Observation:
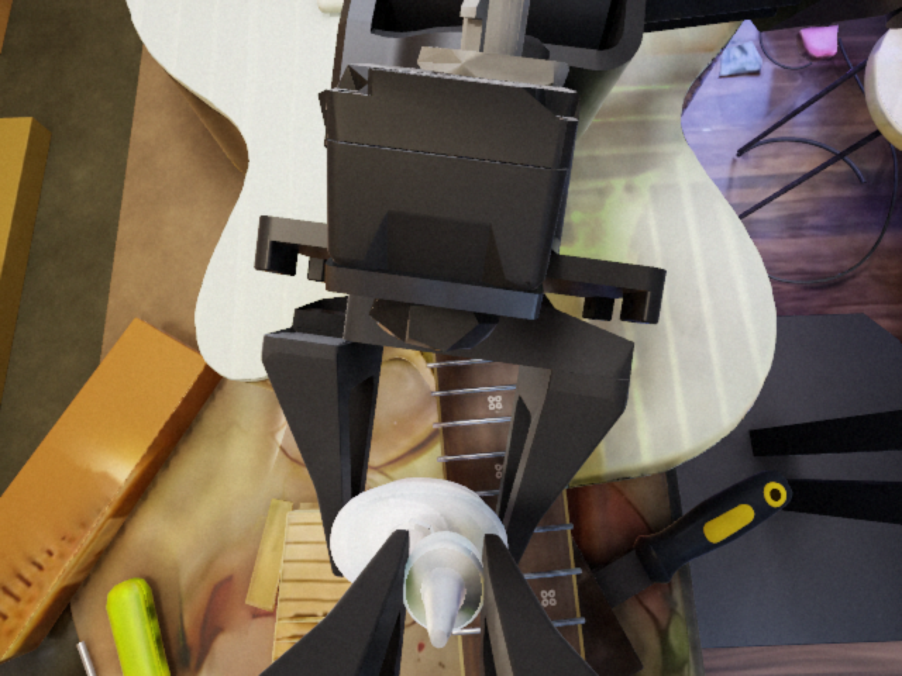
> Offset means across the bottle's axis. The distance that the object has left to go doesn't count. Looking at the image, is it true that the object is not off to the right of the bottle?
No
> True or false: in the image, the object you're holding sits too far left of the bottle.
False
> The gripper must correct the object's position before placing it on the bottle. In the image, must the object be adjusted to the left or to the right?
To the left
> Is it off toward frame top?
No
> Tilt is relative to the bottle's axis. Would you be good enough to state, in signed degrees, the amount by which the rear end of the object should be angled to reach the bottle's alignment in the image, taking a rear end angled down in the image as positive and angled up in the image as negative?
-4°
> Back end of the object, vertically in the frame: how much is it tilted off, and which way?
4°, down
